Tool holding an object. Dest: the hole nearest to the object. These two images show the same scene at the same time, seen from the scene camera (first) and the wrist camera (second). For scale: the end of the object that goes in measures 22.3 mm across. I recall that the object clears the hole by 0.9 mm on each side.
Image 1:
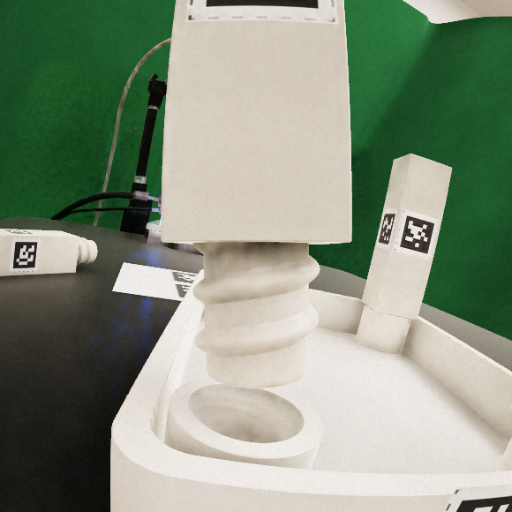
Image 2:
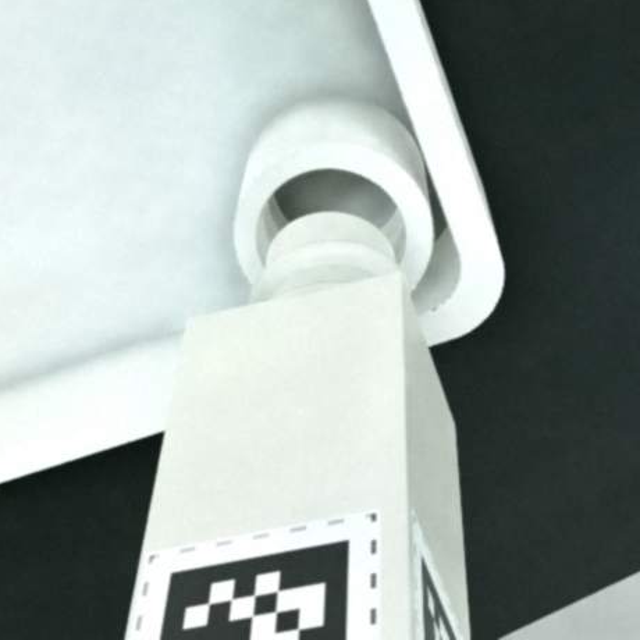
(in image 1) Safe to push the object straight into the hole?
Not yet. Swing the object's tail end 12° to the right and 4° nearer to the camera, pivoting on its leading end. Then push it straight in.
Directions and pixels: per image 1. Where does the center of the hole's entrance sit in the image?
(247, 410)
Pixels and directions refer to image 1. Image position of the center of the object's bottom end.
(256, 372)
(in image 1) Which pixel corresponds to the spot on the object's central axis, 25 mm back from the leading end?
(256, 247)
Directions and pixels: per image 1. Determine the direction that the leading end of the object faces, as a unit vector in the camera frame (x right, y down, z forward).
[-0.01, 0.99, 0.11]
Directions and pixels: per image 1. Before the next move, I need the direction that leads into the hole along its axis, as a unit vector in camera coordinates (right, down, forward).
[-0.21, 0.96, 0.18]
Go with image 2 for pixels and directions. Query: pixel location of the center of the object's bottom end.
(331, 260)
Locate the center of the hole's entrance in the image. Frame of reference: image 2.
(330, 238)
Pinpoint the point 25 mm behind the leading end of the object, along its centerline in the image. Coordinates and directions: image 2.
(326, 370)
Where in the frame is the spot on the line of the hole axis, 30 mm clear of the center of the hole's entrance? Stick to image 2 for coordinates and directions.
(327, 325)
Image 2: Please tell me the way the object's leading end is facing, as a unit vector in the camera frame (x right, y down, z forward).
[-0.01, -0.60, 0.80]
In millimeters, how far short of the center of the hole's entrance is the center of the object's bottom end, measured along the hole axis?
8.9 mm
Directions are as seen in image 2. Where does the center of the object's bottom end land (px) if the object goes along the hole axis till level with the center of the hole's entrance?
(332, 237)
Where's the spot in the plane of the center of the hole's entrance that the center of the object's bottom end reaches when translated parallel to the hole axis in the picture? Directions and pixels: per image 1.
(248, 410)
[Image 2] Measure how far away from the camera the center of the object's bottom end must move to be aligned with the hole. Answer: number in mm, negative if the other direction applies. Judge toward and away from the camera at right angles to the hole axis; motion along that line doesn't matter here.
+0.2
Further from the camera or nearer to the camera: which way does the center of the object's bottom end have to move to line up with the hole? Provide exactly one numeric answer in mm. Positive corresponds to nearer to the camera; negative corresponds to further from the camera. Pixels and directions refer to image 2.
-0.2
